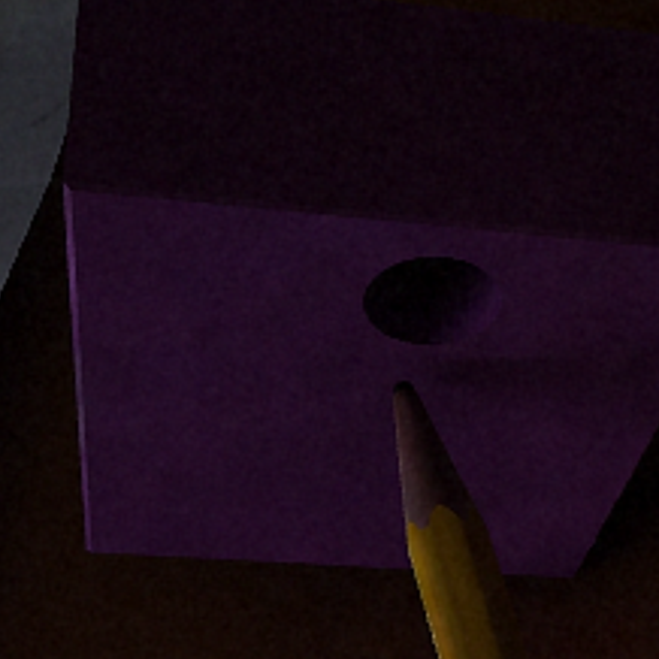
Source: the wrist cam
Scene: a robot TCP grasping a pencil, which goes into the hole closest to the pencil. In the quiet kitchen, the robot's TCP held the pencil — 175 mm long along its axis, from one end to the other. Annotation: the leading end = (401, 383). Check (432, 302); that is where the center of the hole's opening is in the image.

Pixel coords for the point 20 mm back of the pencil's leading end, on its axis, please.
(453, 568)
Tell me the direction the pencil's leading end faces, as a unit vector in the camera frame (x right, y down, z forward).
[-0.24, -0.87, 0.43]
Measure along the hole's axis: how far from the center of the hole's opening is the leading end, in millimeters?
1.8 mm
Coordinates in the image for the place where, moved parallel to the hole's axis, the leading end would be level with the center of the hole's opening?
(401, 366)
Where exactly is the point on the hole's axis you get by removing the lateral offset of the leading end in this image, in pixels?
(433, 320)
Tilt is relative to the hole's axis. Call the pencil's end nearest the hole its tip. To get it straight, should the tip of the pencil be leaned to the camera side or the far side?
Lean it 3° to the camera side.
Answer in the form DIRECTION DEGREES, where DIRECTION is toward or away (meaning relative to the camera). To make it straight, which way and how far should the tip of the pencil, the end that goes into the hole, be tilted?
toward 3
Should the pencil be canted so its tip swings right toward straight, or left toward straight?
Right
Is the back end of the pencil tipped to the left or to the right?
right
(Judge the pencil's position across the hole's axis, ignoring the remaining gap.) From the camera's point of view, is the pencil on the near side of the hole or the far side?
The far side.
